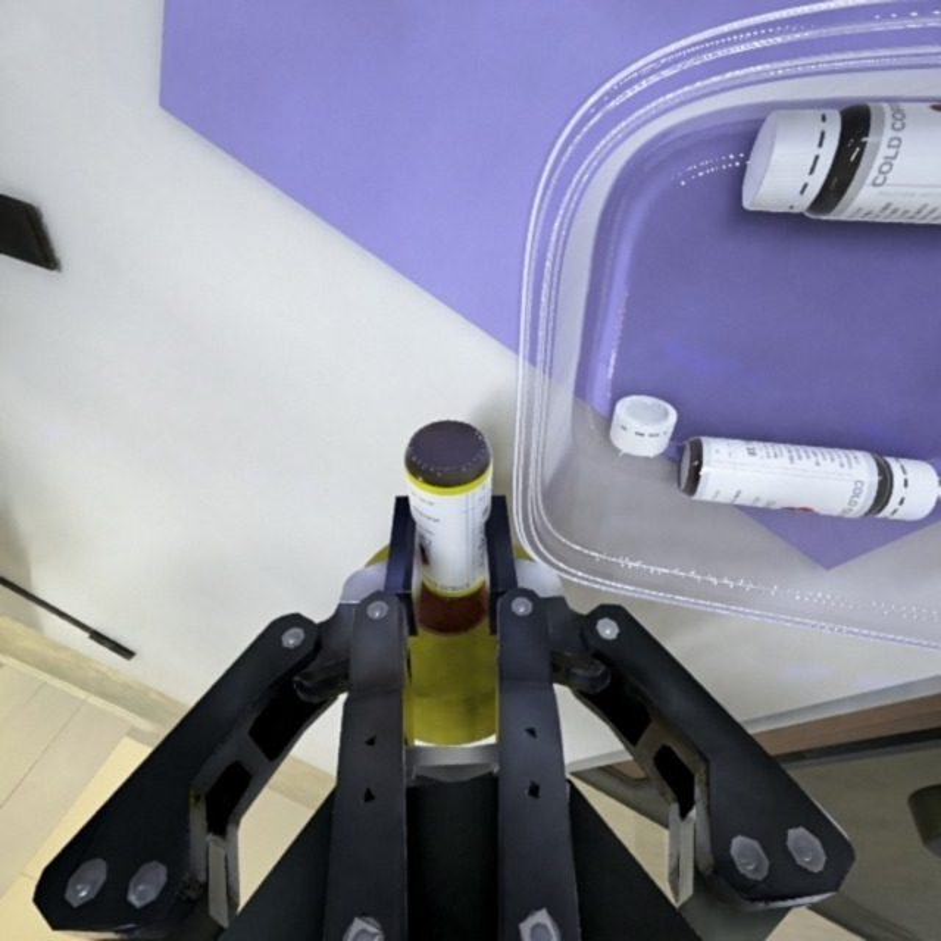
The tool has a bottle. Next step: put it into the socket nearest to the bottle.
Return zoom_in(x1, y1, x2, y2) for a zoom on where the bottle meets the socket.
zoom_in(250, 320, 650, 720)
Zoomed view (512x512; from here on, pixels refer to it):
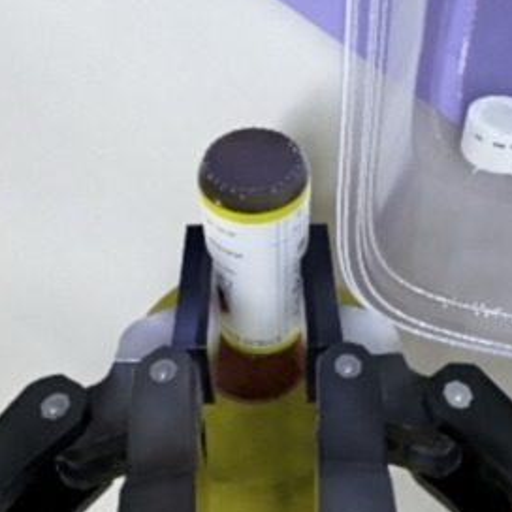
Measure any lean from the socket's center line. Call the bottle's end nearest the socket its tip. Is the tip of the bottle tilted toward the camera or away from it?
away
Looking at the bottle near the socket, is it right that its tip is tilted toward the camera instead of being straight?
No
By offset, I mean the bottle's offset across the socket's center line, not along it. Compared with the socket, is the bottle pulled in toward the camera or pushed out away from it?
Pushed out
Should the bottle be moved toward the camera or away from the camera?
toward the camera
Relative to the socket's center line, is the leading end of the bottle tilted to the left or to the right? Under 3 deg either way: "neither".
neither
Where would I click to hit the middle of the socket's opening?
[255, 354]
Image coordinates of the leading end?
[262, 335]
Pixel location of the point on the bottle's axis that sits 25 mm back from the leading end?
[259, 285]
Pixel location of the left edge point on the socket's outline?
[204, 357]
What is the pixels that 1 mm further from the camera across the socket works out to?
2.9
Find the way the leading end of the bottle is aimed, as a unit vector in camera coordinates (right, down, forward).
[0.00, 0.69, 0.72]
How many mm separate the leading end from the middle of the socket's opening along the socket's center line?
5.8 mm
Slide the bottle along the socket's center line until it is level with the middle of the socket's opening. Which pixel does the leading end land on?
[262, 347]
